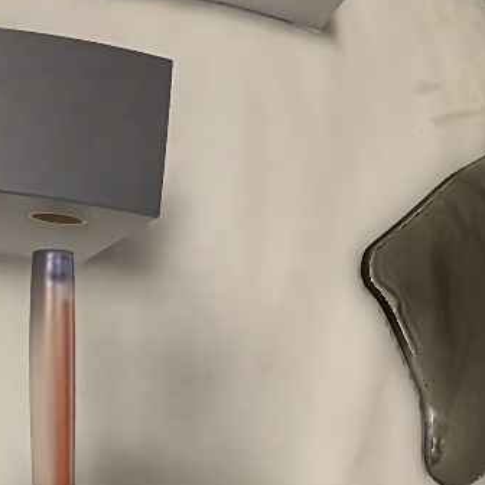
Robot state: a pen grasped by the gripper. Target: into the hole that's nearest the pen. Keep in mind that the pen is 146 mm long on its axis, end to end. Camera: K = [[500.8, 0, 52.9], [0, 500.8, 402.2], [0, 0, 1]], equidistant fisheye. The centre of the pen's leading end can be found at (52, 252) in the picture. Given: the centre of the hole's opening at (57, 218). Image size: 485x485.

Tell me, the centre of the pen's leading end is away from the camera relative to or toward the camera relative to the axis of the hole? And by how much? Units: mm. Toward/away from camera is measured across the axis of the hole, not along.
1.5 mm away
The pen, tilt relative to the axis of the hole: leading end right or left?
Left
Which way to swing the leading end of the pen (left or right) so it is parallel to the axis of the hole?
Right
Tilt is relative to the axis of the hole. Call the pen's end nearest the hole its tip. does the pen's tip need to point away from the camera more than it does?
no
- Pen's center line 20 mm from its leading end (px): (53, 341)
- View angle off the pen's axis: 78°
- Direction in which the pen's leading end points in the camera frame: [0.00, -1.00, -0.09]
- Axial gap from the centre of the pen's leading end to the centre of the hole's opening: 7.5 mm
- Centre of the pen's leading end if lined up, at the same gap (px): (53, 251)
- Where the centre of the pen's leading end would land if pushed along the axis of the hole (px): (57, 220)
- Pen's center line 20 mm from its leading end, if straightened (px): (42, 340)
